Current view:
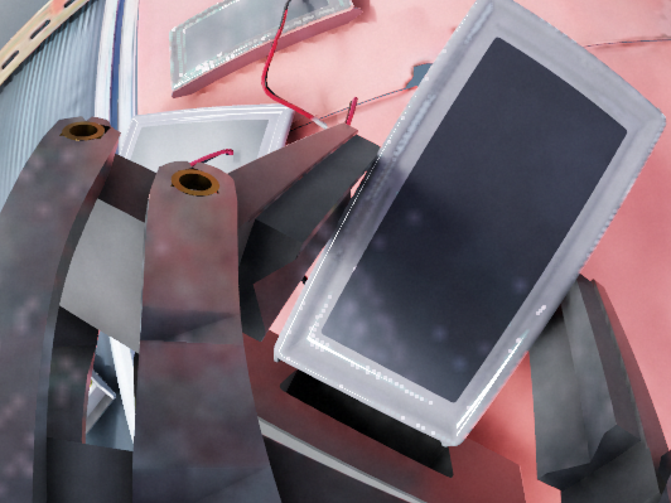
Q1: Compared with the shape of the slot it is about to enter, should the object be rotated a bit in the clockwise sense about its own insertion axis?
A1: Yes
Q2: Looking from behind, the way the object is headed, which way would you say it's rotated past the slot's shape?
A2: Counterclockwise.
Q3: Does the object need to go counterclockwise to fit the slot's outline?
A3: No
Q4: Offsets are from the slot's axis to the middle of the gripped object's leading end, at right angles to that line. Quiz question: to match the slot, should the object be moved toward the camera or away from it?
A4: Away from it
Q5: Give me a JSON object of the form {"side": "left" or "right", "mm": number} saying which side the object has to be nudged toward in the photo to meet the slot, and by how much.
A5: {"side": "right", "mm": 5.1}
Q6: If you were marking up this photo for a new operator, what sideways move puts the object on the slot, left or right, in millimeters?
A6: Right, 5.1 mm
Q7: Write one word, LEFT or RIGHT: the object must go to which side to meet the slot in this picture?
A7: RIGHT
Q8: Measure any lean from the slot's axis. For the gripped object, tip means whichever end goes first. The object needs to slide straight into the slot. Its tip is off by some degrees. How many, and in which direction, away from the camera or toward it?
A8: 8 degrees, toward the camera.
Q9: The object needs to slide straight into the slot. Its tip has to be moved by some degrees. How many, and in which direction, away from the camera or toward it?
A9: 8 degrees, away from the camera.
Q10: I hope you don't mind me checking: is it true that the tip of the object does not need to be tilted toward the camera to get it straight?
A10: Yes
